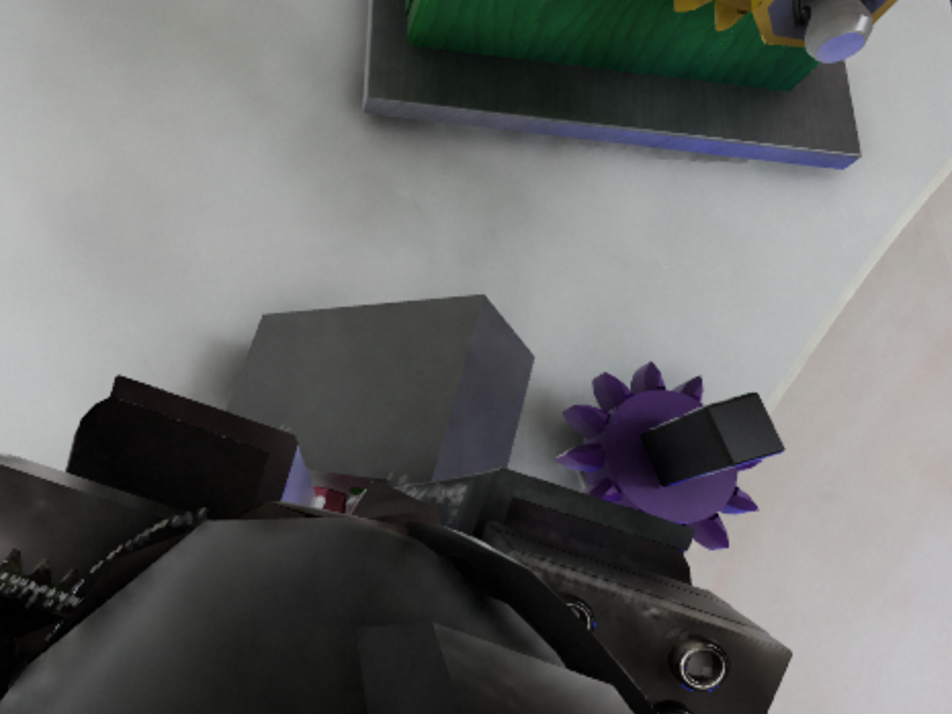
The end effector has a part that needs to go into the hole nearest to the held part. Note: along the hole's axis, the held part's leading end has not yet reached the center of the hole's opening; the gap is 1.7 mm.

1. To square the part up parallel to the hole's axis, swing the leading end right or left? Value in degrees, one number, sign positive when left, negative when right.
-0.9
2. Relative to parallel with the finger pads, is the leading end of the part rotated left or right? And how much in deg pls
Hard to tell from this view: somewhere between 24.0° left and 7.0° right. A closer look or another angle would help.
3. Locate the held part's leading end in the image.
[333, 493]
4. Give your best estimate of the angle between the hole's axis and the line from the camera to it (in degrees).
77.5°
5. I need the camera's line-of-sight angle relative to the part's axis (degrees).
80.8°
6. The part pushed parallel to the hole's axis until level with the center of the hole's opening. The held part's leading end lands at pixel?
[336, 486]
